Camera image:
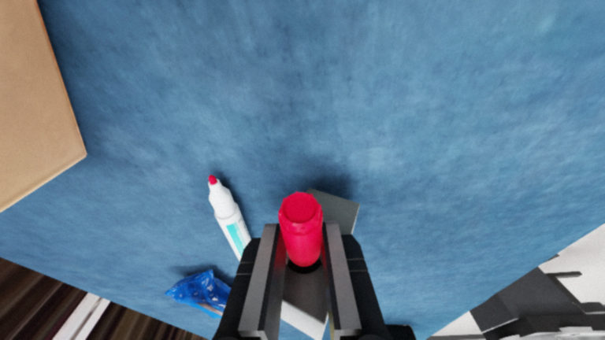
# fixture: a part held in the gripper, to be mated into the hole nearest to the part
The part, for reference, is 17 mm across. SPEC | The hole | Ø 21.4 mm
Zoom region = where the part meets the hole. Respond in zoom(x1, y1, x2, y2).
zoom(220, 140, 360, 280)
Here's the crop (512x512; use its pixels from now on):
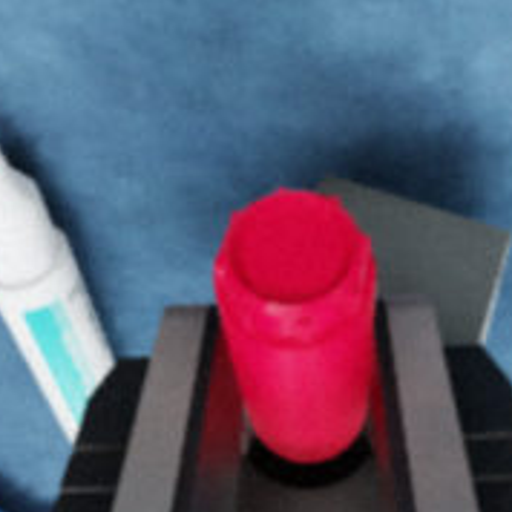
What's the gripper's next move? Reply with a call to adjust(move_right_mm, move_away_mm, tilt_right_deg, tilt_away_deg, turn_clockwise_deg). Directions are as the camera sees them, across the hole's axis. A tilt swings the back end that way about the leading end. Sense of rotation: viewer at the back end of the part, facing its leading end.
adjust(-0.1, -0.4, 1, 10, 0)
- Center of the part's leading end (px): (307, 398)
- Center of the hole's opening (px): (307, 410)
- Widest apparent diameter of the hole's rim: 149 px
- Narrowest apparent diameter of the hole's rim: 145 px
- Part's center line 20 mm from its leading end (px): (302, 343)
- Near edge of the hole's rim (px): (310, 489)
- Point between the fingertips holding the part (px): (302, 402)
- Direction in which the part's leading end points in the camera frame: [0.04, 0.65, 0.76]
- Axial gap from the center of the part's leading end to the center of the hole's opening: 2.6 mm
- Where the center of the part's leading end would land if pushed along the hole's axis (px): (307, 407)
